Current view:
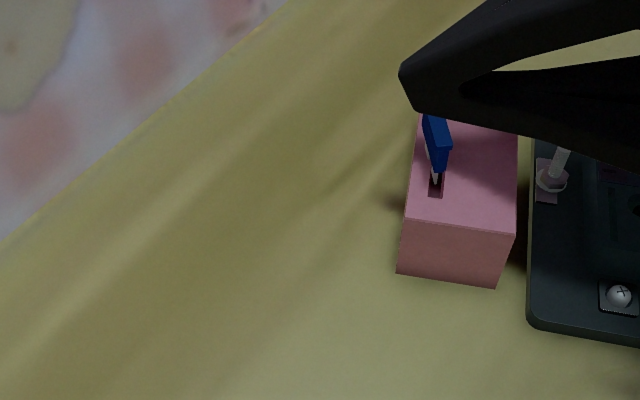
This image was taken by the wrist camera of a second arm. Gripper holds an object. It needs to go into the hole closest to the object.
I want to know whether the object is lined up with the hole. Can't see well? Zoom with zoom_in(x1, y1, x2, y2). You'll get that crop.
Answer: zoom_in(380, 100, 520, 240)
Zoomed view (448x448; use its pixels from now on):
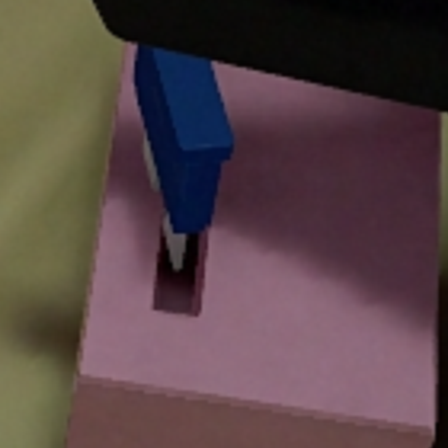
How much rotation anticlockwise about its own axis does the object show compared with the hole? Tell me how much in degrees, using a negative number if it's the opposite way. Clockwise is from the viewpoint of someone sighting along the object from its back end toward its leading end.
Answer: 17
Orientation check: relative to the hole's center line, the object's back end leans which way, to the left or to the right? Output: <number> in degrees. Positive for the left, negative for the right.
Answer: 1
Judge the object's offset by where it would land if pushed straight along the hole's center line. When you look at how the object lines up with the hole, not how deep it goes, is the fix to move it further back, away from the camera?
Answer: No
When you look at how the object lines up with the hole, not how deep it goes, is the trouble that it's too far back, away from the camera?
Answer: Yes
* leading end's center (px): (161, 209)
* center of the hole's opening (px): (185, 229)
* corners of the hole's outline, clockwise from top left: (171, 147), (217, 153), (200, 317), (151, 310)
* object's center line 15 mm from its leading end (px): (179, 89)
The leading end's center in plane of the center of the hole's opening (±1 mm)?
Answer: yes
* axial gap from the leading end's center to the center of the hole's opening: 0 mm
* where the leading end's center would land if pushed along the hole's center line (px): (161, 210)
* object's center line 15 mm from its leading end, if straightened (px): (184, 90)
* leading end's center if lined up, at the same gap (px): (185, 228)
